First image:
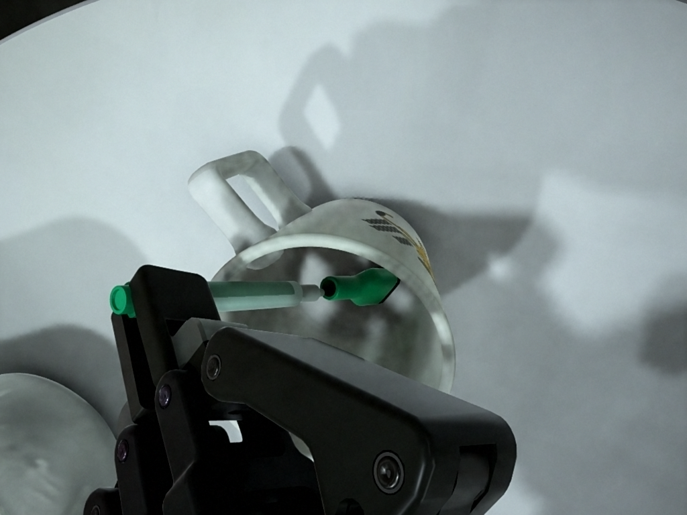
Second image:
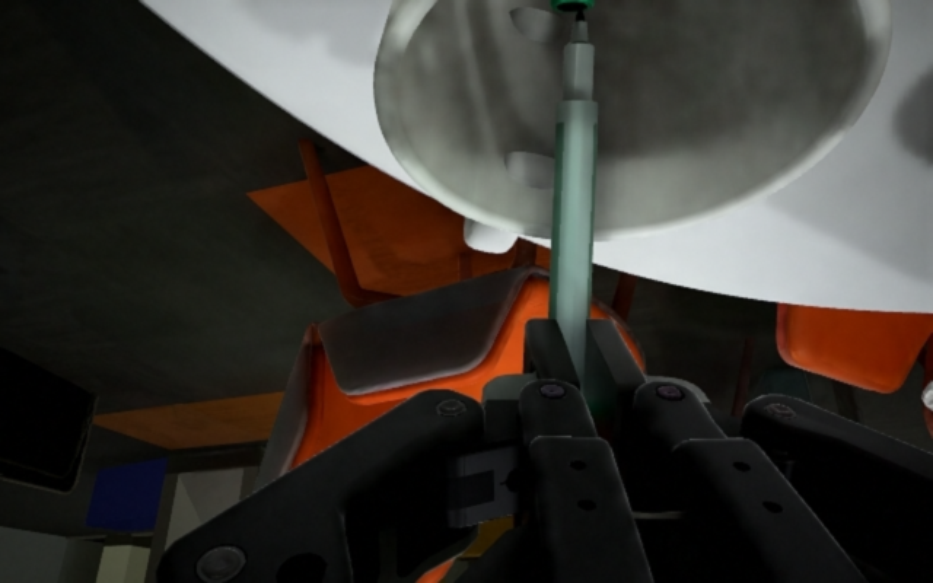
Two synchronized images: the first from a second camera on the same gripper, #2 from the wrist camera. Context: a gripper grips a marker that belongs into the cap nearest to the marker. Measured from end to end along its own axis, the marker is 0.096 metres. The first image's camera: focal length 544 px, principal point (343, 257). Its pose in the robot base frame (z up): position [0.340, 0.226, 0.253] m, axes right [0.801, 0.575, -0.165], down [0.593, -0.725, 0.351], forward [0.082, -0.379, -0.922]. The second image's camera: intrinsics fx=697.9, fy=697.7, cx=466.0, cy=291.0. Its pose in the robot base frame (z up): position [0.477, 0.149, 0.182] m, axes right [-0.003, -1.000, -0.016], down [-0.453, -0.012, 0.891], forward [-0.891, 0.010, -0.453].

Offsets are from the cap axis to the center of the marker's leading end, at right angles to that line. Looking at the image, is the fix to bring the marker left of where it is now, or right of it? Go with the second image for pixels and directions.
The fix is to bring it left.
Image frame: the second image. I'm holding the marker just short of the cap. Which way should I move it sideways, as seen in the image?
Left.
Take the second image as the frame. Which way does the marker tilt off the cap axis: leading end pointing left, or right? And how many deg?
Right, 1 degree
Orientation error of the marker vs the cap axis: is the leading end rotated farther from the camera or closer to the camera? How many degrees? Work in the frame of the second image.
0 degrees
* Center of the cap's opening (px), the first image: (328, 288)
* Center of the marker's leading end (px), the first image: (325, 292)
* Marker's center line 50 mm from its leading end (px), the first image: (239, 295)
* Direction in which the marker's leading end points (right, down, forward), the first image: [0.57, 0.03, 0.82]
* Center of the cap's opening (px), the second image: (571, 6)
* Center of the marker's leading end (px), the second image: (580, 9)
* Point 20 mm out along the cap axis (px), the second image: (569, 94)
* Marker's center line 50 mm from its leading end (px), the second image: (572, 224)
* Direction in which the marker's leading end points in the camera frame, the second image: [0.02, -0.99, -0.10]
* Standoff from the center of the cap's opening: 0.8 mm
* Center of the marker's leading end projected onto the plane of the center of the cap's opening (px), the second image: (580, 6)
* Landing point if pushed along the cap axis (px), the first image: (326, 292)
